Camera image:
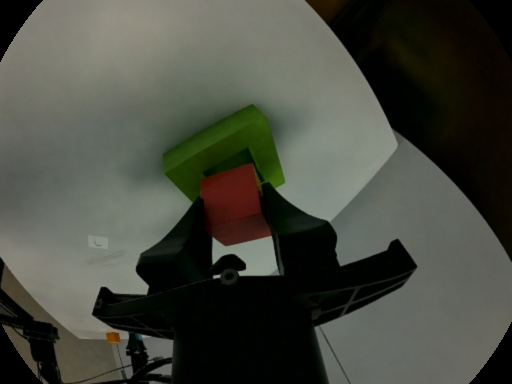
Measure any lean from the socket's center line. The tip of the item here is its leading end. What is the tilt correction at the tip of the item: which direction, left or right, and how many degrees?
Left, 15.9°
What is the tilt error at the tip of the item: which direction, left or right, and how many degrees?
Right, 15.9°
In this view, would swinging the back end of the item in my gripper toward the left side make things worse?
Yes
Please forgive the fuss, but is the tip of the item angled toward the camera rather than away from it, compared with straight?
Yes
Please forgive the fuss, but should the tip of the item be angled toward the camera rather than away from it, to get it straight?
No
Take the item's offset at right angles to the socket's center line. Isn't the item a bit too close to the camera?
Yes
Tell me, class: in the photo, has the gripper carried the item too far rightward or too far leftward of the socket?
It has carried it too far leftward.
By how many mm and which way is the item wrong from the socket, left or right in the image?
2.9 mm left
